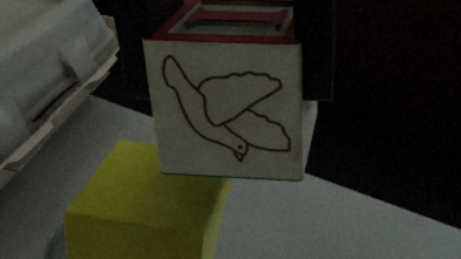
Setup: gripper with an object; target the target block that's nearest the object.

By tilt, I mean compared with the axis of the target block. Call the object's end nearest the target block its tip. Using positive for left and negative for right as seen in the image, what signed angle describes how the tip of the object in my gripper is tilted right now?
-8°
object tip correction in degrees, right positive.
-8
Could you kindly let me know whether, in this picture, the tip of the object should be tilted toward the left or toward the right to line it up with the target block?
The tip should be tilted toward the left.
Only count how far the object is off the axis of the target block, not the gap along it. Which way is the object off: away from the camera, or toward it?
away
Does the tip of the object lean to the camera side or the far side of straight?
It leans to the camera side, by 2°.
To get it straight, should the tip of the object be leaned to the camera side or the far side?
Lean it 2° to the far side.
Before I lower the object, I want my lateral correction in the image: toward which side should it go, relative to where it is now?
The left.
